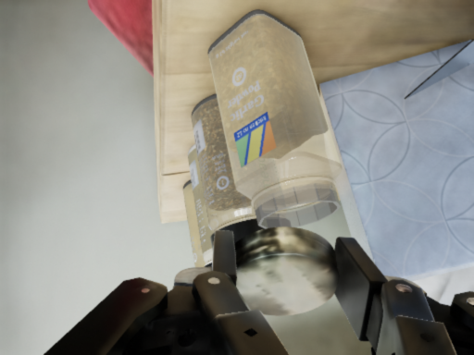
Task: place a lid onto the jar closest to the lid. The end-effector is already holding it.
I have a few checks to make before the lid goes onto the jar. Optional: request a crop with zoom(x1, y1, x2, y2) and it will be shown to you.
zoom(150, 95, 410, 355)
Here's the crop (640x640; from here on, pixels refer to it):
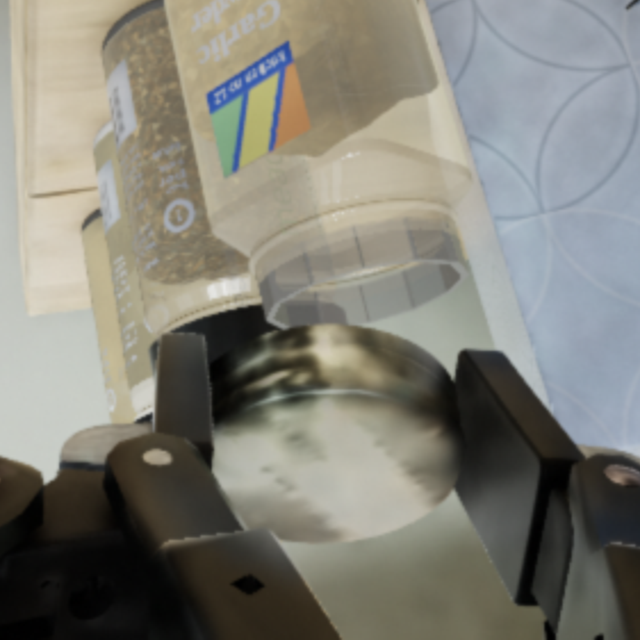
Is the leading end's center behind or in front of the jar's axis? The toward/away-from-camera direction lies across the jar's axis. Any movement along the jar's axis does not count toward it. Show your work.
Leading end at (320, 413), jar at (366, 297)
Gap along the axis ≈ 22.3 mm
Pushed straight on, it lands at (291, 284)
Its miss has a component of 29.6 px toward the viewer
Scale that way ≈ 1.57 px/mm
Offset = 29.6 / 1.57 = 18.9 mm
Answer: in front
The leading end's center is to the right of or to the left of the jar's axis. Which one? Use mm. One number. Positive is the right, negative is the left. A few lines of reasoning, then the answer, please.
Leading end at (320, 413), jar at (366, 297)
Gap along the axis ≈ 22.3 mm
Pushed straight on, it lands at (291, 284)
Its miss has a component of 69.5 px to the left
Scale that way ≈ 5.63 px/mm
Offset = 69.5 / 5.63 = 12.3 mm
Answer: -12.3
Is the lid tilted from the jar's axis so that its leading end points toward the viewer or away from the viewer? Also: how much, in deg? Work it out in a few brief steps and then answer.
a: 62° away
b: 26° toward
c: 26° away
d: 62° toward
If it were straight, the lid would be seen about 80° from end-on
It's seen about 54° from end-on
Its tail end leans 80 - 54 = 26° toward the viewer, so its leading end points away from the viewer
Answer: c
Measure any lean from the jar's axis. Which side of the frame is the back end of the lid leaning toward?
Left
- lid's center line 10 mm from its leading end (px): (325, 465)
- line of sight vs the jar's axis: 75°
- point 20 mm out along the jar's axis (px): (393, 403)
